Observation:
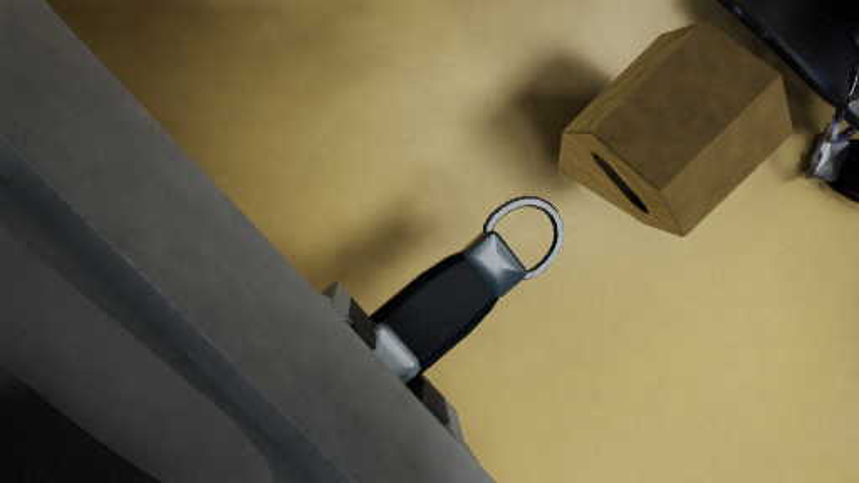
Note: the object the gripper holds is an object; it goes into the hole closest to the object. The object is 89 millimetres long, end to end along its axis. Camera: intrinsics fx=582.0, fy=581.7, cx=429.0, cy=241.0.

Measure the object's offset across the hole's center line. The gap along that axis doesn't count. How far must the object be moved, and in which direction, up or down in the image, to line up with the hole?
6.4 mm down
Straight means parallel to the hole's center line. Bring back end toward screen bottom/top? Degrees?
Toward screen bottom, 4.2°
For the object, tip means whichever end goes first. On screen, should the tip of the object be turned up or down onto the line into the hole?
up
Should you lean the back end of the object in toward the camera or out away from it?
away
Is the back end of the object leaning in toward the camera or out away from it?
toward
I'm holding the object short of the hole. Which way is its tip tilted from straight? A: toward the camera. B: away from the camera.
B
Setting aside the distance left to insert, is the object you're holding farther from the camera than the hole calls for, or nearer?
Nearer
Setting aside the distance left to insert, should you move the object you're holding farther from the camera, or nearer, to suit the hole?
Farther
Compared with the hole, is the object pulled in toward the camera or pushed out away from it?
Pulled in
